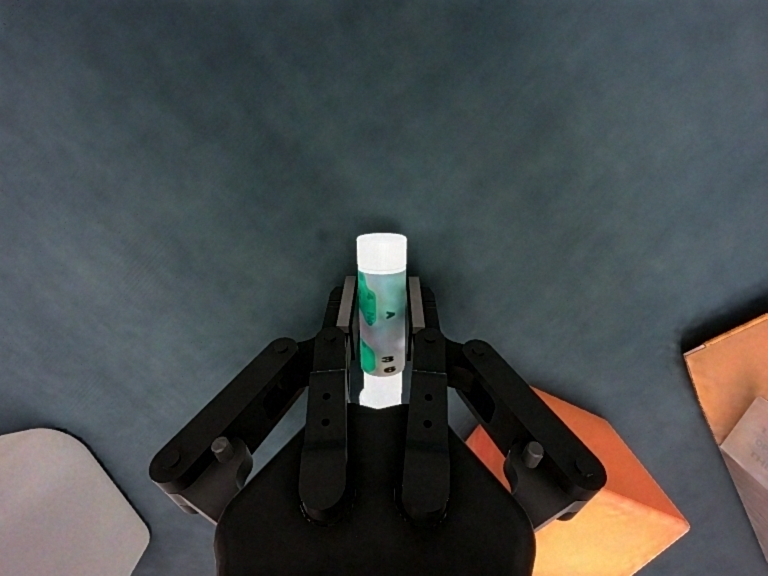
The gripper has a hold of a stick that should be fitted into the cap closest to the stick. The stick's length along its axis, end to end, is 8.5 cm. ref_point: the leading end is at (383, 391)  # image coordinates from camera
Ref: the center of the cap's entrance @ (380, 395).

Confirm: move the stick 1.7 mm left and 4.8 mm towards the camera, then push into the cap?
Not yet. That move goes the wrong way. Swing the stick's back end 4 degrees towards the camera, pivoting on its leading end. Move the stick 1.7 mm left and 4.8 mm away from the camera. Then push it straight in.
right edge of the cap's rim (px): (398, 394)
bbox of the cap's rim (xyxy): [362, 384, 398, 408]
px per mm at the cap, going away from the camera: 1.2
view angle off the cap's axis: 51 degrees
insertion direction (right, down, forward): [0.03, 0.93, 0.38]
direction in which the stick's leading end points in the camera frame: [0.01, 0.95, 0.31]
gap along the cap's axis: 6.5 mm
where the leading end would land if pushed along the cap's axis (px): (383, 401)
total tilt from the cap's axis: 4 degrees
